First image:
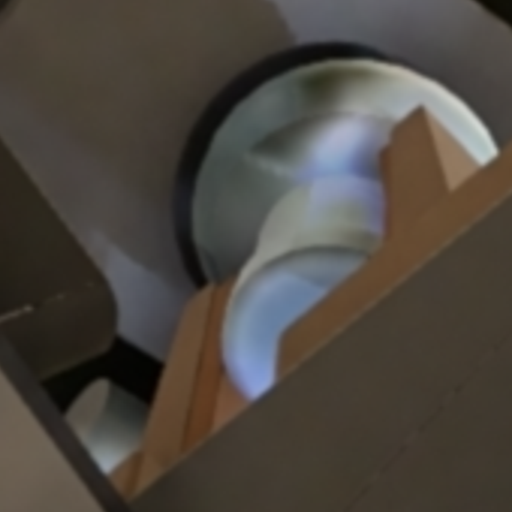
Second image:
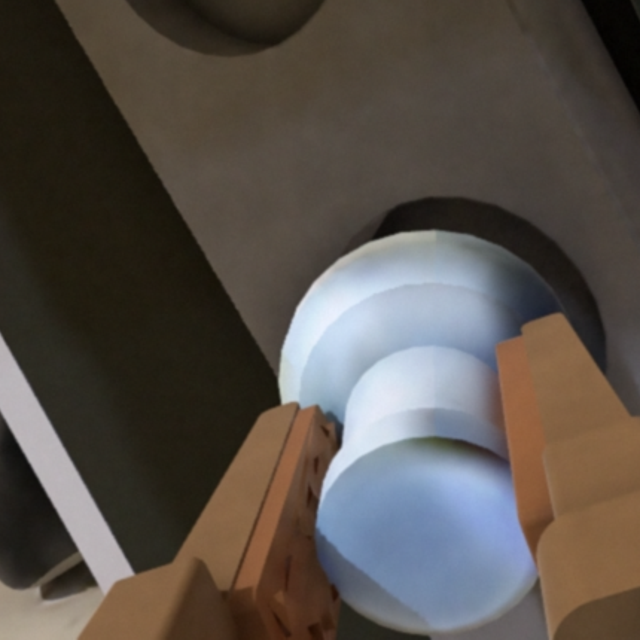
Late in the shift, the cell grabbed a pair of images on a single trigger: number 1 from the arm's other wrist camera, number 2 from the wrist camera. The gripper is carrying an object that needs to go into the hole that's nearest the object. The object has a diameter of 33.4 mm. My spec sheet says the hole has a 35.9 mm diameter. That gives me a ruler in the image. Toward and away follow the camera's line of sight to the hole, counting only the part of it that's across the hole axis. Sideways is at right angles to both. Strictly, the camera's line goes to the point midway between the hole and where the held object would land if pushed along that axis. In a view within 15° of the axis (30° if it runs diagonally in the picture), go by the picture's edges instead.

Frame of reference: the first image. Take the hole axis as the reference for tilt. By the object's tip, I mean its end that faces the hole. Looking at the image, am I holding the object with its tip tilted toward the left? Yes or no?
No
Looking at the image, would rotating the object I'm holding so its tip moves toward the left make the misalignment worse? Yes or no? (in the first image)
No
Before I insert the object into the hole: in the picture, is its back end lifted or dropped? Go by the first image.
Dropped
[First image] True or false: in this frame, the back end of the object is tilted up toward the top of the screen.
False
